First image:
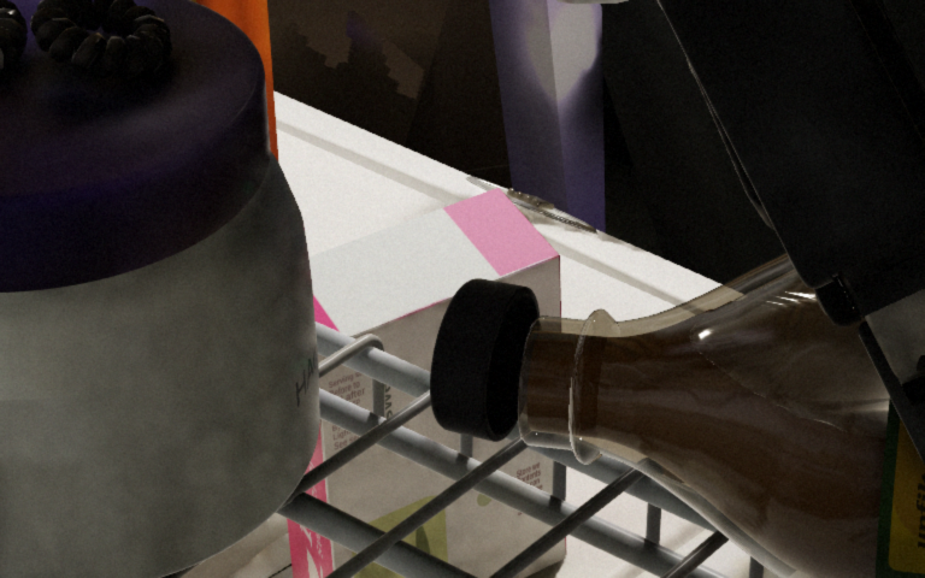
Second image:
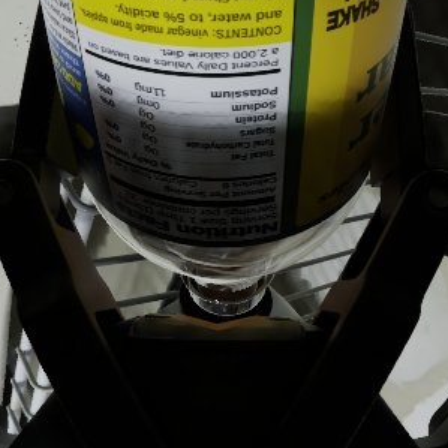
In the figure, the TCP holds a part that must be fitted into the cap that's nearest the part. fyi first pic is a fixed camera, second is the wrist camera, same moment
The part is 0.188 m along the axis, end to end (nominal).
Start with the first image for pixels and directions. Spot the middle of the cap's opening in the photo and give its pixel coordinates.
[512, 364]
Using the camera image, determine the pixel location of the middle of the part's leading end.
[530, 379]
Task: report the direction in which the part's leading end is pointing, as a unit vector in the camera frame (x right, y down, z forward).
[-0.97, -0.09, 0.22]
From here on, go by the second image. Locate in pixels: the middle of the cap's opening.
[226, 296]
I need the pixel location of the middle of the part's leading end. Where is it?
[227, 284]
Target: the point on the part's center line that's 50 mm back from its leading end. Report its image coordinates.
[226, 177]
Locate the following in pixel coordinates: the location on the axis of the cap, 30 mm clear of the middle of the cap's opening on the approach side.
[237, 234]
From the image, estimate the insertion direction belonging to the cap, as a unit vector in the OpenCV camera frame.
[-0.15, 0.82, 0.55]
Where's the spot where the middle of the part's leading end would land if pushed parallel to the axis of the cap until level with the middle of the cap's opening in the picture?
[226, 291]
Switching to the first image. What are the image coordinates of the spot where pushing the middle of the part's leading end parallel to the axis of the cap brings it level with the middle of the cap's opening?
[510, 375]
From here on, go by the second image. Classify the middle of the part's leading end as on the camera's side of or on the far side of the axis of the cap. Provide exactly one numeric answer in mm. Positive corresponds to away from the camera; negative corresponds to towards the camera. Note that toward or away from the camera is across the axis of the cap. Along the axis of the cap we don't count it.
2.1
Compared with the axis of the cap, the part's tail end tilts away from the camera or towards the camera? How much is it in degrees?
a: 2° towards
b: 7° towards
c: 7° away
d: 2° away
b
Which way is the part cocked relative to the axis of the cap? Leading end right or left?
right
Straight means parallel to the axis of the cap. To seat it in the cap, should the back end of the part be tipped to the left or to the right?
right
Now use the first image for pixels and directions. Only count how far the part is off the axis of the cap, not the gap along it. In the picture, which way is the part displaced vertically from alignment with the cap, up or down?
Down
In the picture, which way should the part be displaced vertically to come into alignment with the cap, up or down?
Up
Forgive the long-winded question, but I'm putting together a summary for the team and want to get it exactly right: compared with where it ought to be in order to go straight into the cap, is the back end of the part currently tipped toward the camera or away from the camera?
Away
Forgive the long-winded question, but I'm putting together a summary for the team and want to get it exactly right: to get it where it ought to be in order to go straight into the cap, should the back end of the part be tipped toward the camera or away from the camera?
Toward
